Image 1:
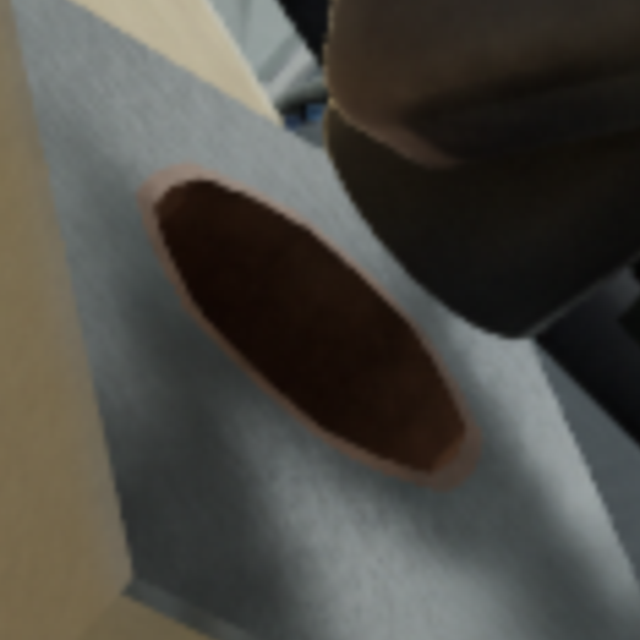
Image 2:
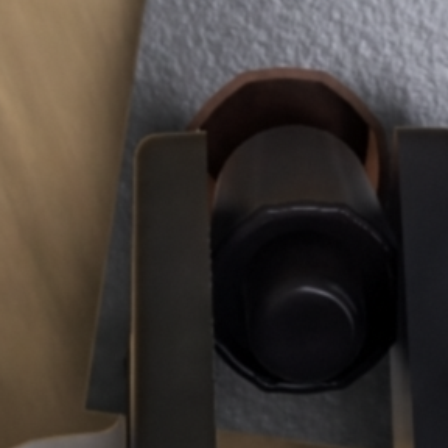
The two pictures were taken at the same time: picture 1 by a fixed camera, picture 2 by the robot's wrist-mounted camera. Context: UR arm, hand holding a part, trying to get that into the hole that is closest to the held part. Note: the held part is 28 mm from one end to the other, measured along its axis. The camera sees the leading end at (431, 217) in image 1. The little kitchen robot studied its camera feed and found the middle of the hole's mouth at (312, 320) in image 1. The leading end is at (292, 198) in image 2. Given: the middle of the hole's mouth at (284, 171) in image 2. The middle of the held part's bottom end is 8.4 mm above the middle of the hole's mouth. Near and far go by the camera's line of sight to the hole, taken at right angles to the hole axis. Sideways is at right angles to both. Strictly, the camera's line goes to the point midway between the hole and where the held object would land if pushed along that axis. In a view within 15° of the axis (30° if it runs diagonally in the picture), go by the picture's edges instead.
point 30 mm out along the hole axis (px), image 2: (285, 264)
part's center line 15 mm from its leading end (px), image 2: (299, 263)
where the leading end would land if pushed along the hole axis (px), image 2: (291, 175)
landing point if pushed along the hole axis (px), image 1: (326, 331)

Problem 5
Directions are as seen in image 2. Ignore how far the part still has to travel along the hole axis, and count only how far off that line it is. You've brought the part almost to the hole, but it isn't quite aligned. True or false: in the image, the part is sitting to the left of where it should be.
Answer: False

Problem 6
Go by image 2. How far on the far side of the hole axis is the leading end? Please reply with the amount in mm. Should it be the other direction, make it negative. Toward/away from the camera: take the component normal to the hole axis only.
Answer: 0.5

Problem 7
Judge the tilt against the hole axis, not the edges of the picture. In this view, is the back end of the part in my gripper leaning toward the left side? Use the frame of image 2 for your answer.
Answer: No

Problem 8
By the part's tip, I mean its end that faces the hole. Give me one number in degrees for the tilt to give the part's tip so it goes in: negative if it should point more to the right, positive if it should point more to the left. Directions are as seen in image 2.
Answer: -2°

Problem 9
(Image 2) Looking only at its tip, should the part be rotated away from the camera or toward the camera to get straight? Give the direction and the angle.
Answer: Away from the camera, 7°

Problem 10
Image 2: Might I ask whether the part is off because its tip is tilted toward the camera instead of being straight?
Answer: Yes

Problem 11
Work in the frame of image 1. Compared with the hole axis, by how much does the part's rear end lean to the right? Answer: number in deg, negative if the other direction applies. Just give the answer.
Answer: 6

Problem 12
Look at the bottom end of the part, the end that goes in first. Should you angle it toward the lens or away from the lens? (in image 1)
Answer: toward
